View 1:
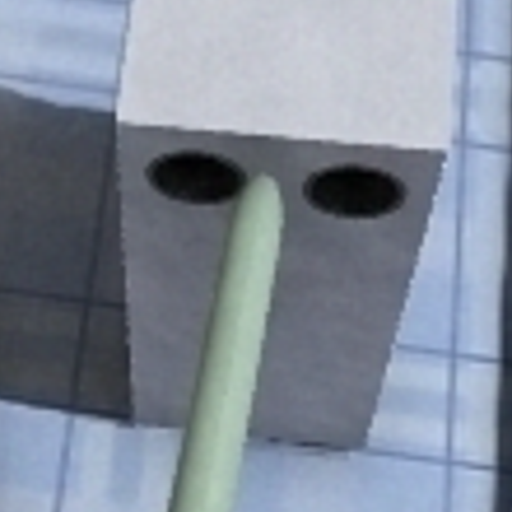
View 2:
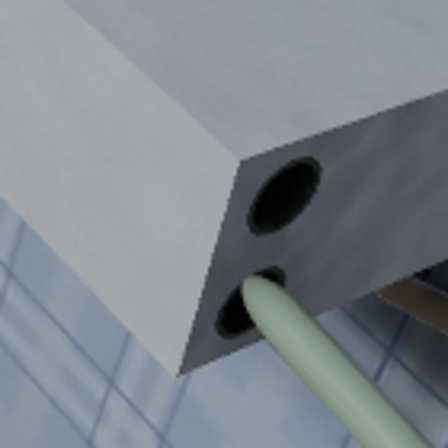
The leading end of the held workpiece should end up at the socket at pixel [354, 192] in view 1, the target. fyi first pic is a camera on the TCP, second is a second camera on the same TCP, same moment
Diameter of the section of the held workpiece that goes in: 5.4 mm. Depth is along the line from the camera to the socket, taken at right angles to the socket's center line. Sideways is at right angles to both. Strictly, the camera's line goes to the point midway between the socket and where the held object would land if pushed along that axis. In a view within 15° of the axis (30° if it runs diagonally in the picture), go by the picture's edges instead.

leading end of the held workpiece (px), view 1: (264, 175)
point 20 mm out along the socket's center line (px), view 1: (340, 377)
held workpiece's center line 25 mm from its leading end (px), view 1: (219, 410)
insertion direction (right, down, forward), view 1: [0.12, -0.91, 0.41]
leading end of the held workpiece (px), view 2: (245, 278)
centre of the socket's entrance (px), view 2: (284, 196)
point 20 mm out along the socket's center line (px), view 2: (414, 314)
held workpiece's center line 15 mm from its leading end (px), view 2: (334, 376)
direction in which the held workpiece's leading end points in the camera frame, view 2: [-0.59, -0.65, 0.48]
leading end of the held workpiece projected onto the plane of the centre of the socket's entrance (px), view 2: (237, 270)
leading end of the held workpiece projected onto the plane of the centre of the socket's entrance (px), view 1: (265, 162)
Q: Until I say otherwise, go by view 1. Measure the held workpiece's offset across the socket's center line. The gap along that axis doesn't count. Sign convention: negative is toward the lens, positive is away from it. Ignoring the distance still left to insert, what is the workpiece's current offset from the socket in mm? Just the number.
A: -4.4
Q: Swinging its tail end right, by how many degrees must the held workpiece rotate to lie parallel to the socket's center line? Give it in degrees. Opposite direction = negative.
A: 4
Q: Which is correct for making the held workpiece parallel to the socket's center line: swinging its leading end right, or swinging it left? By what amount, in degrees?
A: left, 4°
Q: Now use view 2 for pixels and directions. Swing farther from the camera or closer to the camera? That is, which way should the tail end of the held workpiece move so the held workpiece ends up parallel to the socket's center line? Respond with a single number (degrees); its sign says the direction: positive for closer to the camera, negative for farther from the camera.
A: 3
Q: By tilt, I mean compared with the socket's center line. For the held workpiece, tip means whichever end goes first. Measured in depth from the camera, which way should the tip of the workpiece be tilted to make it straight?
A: Away from the camera
